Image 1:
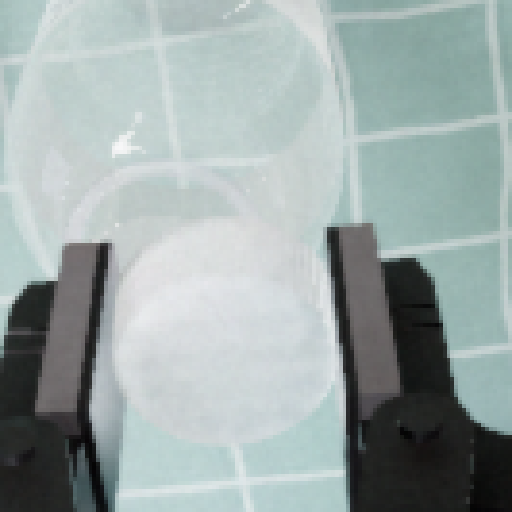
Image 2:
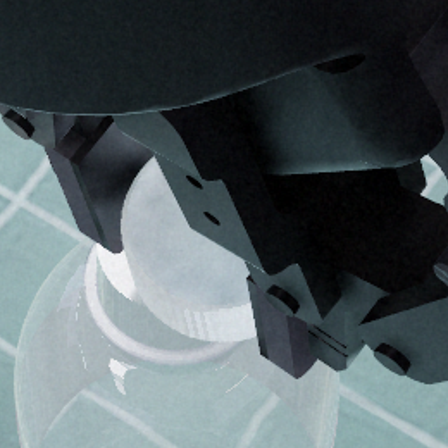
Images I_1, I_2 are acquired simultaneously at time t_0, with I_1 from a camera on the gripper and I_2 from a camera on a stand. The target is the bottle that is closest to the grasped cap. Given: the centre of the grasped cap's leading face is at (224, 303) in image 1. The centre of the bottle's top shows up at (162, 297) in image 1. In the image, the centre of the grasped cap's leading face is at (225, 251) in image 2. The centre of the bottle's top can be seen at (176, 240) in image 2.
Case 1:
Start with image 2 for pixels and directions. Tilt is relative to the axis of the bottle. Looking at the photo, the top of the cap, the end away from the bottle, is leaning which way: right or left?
left

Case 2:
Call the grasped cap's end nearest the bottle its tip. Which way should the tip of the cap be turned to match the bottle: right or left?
Left

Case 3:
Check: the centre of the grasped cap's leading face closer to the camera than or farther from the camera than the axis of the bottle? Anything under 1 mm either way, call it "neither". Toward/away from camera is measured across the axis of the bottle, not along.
closer

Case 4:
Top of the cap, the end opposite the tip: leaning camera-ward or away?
Camera-ward

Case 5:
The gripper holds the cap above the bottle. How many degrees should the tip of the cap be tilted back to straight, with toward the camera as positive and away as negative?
+8°
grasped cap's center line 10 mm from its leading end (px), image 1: (224, 349)
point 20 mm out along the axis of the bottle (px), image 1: (155, 371)
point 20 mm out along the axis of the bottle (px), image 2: (176, 175)
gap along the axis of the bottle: 4.8 mm
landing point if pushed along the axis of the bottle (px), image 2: (224, 265)
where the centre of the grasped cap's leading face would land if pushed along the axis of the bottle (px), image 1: (224, 287)

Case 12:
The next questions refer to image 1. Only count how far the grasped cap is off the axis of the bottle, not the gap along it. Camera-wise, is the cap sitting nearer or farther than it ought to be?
nearer
